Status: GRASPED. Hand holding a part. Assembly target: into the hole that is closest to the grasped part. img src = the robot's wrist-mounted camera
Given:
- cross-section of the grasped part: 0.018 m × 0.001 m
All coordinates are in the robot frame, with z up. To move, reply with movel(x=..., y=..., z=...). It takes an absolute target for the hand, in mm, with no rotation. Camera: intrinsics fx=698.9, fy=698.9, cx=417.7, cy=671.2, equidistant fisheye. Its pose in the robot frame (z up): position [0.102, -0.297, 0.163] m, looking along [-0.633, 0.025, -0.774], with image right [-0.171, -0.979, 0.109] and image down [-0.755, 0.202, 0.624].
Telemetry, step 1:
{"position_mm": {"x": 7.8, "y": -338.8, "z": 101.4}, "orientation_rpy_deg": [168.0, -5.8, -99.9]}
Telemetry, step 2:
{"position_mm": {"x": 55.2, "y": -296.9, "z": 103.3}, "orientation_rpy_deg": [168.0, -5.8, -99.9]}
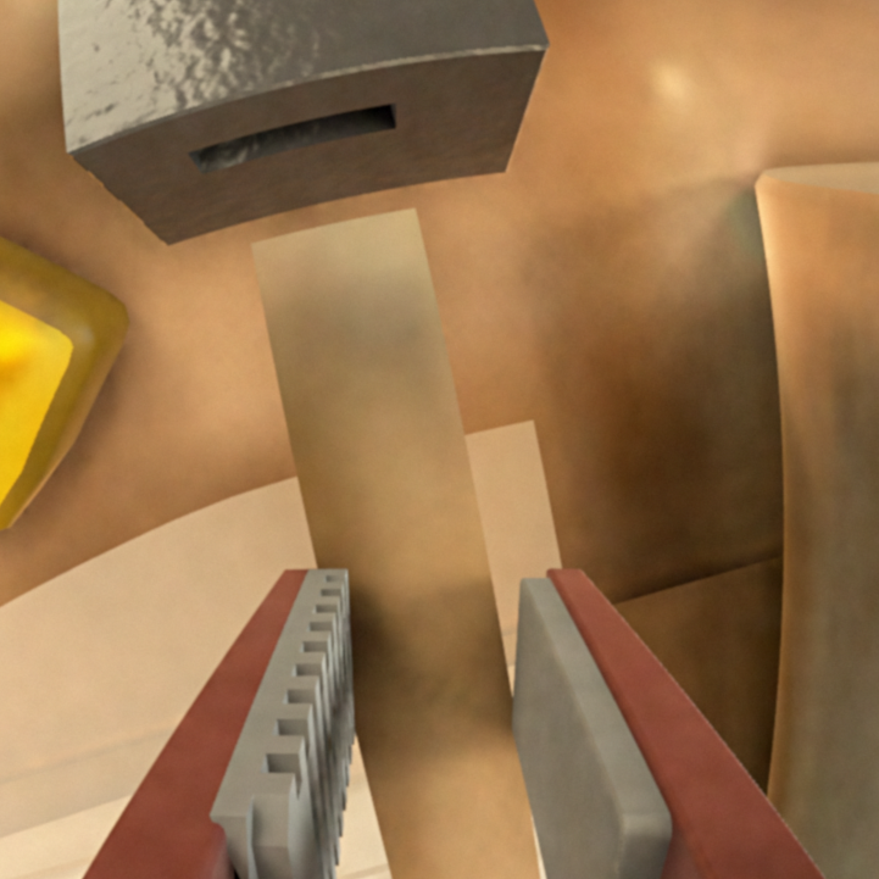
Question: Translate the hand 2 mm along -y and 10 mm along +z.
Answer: movel(x=55.2, y=-298.9, z=113.3)
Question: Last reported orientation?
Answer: [168.0, -5.8, -99.9]
